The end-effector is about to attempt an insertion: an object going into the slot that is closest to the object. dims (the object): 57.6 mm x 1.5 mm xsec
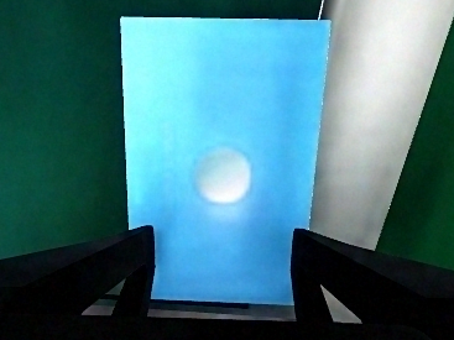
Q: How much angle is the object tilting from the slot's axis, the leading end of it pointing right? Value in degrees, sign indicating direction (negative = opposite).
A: -1
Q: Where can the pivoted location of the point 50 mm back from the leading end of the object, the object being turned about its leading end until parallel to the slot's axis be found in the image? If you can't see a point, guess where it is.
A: (218, 153)
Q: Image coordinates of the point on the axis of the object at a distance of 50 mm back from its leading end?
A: (220, 152)
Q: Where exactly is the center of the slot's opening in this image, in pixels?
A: (164, 300)
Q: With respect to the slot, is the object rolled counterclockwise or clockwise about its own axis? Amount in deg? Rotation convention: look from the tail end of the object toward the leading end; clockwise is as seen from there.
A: counterclockwise, 4 degrees
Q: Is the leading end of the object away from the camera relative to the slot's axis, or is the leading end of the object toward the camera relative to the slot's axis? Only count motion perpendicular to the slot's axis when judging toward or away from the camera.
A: toward
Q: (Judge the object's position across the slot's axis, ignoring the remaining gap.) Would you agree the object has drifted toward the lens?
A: Yes
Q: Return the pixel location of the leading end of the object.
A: (215, 301)
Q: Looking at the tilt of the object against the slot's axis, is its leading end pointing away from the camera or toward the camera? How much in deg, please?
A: toward, 1 degree
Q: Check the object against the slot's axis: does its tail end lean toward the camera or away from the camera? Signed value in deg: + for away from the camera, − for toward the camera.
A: 1
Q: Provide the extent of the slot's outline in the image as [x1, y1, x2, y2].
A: [81, 292, 249, 309]
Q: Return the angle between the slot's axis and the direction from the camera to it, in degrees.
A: 61 degrees
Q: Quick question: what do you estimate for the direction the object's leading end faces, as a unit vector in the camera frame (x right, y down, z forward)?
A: [-0.02, 0.95, 0.31]
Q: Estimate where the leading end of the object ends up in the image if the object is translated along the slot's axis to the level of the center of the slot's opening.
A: (215, 307)
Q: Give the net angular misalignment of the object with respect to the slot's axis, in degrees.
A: 2 degrees
